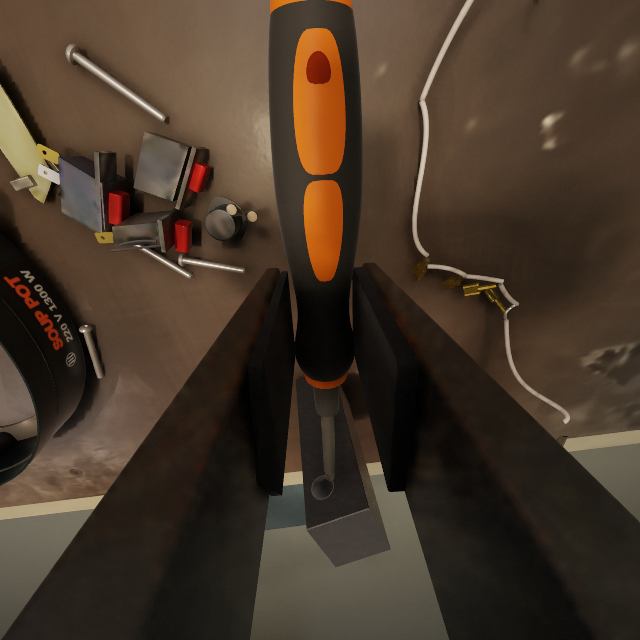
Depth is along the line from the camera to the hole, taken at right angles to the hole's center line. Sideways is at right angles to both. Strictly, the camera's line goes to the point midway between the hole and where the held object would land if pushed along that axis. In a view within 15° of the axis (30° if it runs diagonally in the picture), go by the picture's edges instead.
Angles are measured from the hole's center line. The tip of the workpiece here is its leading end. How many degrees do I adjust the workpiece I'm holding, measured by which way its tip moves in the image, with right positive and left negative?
15°
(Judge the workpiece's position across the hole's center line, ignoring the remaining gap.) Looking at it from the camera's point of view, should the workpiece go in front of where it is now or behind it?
behind
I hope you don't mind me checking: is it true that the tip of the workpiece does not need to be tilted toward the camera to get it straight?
No
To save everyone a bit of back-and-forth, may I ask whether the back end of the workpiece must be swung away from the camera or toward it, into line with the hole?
Away
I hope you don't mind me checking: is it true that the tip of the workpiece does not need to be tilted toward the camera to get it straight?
No
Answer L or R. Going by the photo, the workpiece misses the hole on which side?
R
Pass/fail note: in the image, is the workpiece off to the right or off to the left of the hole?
Off to the right
